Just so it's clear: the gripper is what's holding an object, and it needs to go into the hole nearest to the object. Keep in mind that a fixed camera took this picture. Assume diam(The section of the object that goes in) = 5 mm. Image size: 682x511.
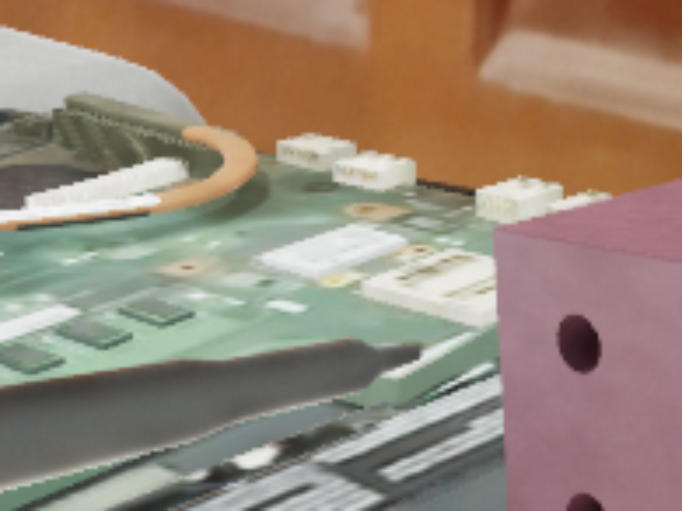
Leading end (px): (416, 352)
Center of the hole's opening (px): (578, 343)
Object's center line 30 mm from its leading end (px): (122, 412)
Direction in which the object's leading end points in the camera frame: [0.73, -0.11, 0.67]
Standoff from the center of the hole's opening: 20.2 mm
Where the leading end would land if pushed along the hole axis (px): (580, 303)
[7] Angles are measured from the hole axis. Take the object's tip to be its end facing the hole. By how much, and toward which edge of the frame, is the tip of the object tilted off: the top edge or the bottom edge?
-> 4° toward the bottom edge
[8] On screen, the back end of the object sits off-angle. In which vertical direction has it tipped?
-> Up
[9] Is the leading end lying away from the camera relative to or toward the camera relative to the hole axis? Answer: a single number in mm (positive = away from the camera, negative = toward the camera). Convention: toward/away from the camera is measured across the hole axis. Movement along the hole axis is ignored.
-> -1.9
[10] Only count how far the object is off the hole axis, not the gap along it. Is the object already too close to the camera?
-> Yes
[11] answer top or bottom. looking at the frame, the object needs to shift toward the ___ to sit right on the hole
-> bottom
